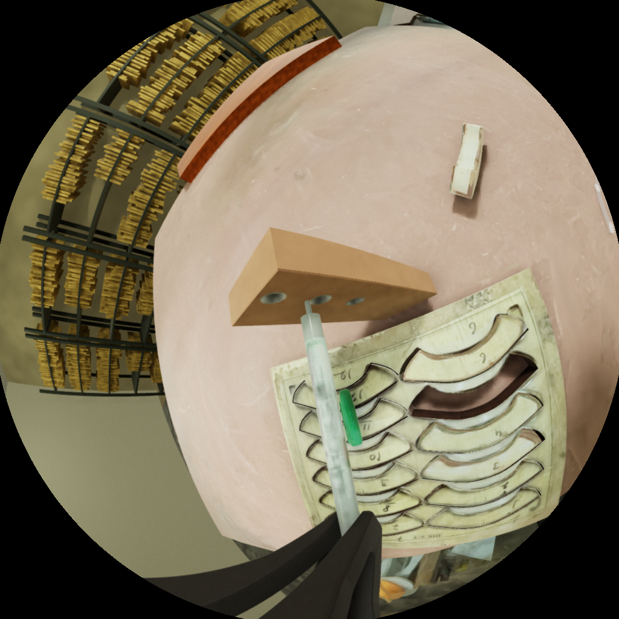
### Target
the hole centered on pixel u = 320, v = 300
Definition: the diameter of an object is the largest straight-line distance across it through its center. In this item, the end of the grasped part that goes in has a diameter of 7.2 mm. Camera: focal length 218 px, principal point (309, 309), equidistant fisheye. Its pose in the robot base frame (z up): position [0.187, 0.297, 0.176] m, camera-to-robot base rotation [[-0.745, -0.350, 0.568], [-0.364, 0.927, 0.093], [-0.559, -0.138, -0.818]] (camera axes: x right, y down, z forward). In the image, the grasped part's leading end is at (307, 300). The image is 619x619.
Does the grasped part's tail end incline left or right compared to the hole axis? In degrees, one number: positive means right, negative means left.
-2

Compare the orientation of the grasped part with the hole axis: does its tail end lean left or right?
Left

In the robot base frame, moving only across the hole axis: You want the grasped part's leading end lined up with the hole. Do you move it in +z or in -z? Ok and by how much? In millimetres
-z, 10.1 mm

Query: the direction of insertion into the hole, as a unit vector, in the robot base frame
[0.67, -0.74, 0.00]

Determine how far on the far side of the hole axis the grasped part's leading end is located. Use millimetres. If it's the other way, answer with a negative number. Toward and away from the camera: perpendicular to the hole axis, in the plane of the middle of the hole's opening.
-8.6

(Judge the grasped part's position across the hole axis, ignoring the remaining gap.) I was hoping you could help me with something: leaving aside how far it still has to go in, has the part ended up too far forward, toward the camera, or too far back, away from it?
forward

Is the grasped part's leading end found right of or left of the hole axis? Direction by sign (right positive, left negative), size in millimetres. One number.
-5.4

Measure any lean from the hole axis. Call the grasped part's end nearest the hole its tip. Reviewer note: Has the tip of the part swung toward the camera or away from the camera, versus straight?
The tip has swung 8° away from the camera.

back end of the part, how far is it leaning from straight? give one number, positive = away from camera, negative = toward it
-8°

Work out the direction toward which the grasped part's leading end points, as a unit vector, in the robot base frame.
[0.68, -0.72, -0.14]
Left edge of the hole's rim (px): (311, 302)
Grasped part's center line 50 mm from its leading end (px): (333, 435)
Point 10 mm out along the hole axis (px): (326, 322)
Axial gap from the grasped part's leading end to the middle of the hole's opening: 1.9 mm
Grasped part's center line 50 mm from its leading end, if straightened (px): (338, 430)
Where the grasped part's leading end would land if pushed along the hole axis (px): (305, 296)
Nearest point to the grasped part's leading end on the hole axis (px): (321, 304)
